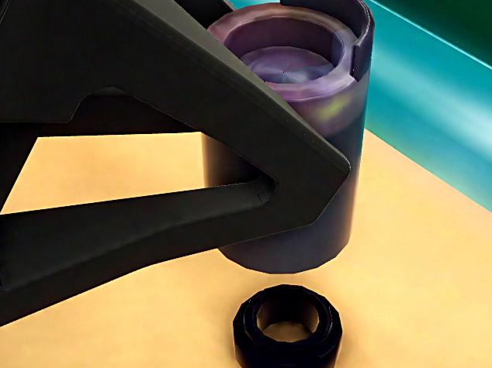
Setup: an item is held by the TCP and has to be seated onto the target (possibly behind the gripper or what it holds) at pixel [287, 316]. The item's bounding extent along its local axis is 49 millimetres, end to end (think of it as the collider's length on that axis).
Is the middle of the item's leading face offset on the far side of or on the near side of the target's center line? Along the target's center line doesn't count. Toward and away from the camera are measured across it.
far side

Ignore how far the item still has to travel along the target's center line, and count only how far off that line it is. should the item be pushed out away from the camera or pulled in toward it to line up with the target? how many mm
pulled in toward the camera, 3.2 mm

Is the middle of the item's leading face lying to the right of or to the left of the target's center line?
left

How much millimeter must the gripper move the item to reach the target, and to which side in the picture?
1.9 mm to the right

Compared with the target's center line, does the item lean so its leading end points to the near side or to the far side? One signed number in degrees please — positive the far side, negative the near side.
1
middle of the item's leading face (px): [280, 221]
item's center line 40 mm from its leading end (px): [283, 61]
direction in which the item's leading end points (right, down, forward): [-0.04, 0.71, 0.71]

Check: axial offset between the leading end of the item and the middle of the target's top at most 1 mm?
no
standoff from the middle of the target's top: 26.7 mm
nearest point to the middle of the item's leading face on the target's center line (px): [289, 232]
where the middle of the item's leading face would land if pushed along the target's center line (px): [279, 305]
